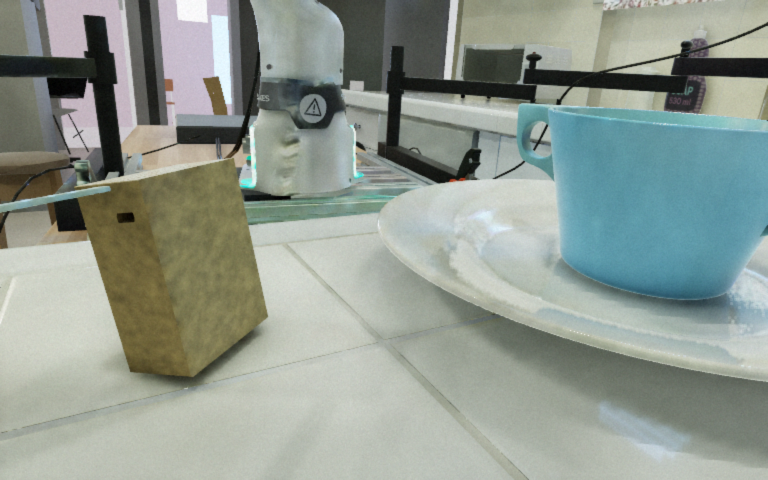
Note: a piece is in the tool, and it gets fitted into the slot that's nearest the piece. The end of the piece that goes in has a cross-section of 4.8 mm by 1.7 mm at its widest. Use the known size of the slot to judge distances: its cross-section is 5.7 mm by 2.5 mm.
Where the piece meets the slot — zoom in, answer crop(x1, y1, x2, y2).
crop(0, 90, 190, 280)
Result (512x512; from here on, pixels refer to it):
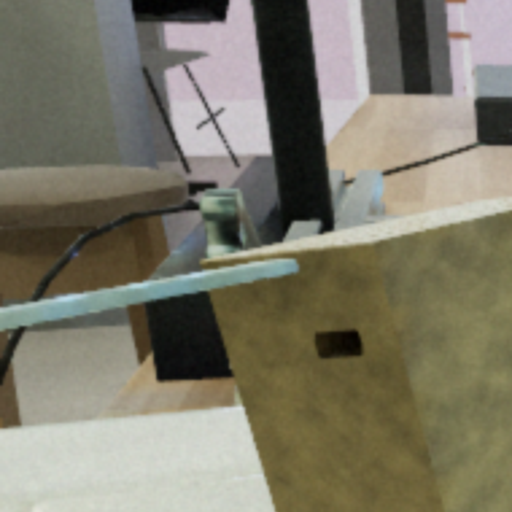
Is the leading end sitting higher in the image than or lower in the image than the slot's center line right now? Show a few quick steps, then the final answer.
Leading end at (282, 266), slot at (338, 344)
Gap along the axis ≈ 1.9 mm
Pushed straight in, it lands at (299, 262)
Its miss has a component of 90.2 px up in the image
Scale that way ≈ 11.18 px/mm
Offset = 90.2 / 11.18 = 8.1 mm
=> higher
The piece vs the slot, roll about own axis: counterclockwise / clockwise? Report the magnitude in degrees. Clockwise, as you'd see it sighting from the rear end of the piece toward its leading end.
1° clockwise
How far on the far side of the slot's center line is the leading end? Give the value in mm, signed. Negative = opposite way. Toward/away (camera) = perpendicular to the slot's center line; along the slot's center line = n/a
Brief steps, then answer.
Leading end at (282, 266), slot at (338, 344)
Gap along the axis ≈ 1.9 mm
Pushed straight in, it lands at (299, 262)
Its miss has a component of 7.2 px away from the camera
Scale that way ≈ 7.91 px/mm
Offset = 7.2 / 7.91 = 0.9 mm
=> 0.9
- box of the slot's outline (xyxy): [314, 329, 362, 358]
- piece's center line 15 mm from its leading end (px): (122, 300)
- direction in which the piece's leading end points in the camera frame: [0.34, -0.28, 0.90]
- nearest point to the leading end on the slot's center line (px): (322, 349)
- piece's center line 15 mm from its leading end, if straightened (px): (124, 302)
